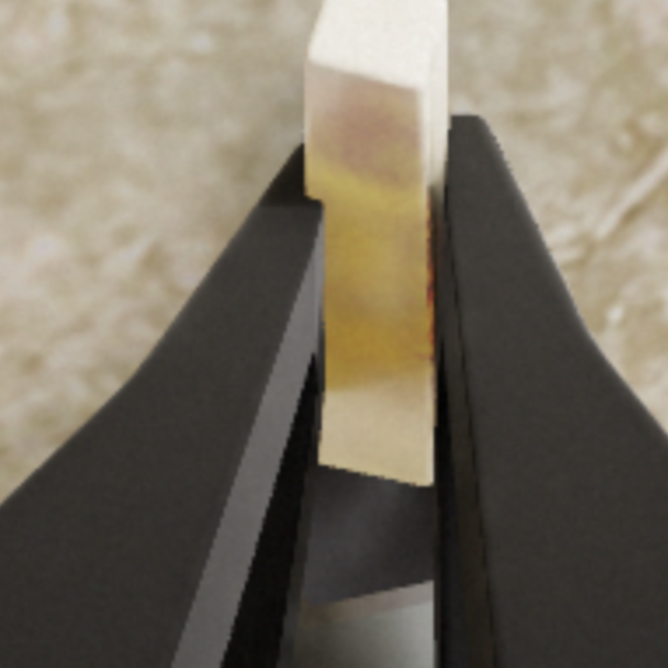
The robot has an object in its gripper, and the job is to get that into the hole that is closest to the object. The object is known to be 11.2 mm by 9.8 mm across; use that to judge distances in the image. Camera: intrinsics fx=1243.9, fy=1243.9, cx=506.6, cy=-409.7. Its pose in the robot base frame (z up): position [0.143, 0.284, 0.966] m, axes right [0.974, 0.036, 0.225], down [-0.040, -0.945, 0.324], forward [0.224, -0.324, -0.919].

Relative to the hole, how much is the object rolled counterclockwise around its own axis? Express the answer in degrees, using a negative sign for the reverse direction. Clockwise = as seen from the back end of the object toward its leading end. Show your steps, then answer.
Across its leading end, its midline runs from (321, 411) to (444, 434)
Matched to the hole, that would run from (319, 435) to (445, 410)
So it's rolled about 21° clockwise
Answer: -21

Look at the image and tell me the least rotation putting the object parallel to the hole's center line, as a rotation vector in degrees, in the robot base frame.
[-6, 0, -1]

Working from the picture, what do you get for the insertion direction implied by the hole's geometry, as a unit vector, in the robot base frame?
[0.00, -1.00, 0.00]

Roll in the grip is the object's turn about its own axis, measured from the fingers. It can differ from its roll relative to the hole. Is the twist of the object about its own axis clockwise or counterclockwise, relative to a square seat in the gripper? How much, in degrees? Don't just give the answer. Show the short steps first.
Across its leading end, its midline runs from (321, 411) to (444, 434)
Square in the fingers, that would run from (319, 422) to (446, 423)
So it's rolled about 10° clockwise
Answer: clockwise, 10 degrees

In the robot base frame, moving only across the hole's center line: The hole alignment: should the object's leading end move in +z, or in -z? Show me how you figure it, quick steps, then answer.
Move right ≈ -0.3 mm, along [0.99, 0.00, 0.14]
Move away from the camera ≈ -4.1 mm, along [0.14, 0.00, -0.99]
z: -0.3 × 0.14 + -4.1 × -0.99 = 4.0 mm
Answer: +z

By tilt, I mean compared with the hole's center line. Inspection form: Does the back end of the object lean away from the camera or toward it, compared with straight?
The back end leans 6° toward the camera.

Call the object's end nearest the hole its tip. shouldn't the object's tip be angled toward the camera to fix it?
yes

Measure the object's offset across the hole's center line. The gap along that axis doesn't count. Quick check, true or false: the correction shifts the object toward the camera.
True

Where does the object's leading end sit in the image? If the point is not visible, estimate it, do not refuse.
(382, 422)

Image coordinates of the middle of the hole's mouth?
(379, 511)

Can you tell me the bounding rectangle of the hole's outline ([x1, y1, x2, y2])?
[291, 426, 473, 609]

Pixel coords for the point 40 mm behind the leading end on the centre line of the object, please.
(381, 86)

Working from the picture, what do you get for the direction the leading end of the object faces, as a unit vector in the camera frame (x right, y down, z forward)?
[-0.04, 0.91, 0.42]

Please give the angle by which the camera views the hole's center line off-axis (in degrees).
35 degrees

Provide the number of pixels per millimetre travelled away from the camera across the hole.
11.9

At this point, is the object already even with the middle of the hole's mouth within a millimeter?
no

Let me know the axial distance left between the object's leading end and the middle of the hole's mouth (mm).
5.2 mm

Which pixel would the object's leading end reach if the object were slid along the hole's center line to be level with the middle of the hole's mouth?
(382, 465)

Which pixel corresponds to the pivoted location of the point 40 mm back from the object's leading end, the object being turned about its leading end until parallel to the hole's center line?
(384, 47)

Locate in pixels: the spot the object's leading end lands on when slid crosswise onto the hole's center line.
(379, 468)
